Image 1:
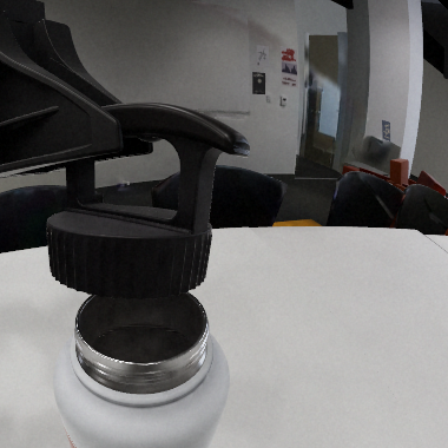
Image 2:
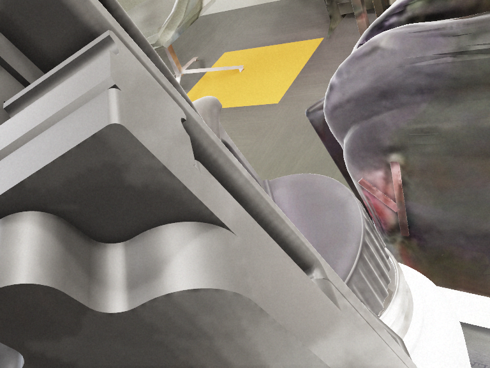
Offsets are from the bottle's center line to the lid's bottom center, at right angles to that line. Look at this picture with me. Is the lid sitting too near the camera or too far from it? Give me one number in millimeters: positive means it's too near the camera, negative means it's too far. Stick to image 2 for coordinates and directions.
+12.8 mm

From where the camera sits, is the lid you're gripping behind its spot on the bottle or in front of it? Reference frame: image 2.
In front

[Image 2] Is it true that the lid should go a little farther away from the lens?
Yes

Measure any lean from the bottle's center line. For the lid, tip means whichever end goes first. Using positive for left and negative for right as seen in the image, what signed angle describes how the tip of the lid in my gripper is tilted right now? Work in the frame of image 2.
-11.8°

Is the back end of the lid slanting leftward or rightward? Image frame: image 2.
It slants leftward.

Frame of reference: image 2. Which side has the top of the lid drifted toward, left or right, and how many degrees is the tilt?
Left, 11.8°

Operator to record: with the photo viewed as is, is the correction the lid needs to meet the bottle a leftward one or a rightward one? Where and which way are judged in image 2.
Rightward

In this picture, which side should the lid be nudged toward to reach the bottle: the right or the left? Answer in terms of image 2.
It should be nudged toward the right.

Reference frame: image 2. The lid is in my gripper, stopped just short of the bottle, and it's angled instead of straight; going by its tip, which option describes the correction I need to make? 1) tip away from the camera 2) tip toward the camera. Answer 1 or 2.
2
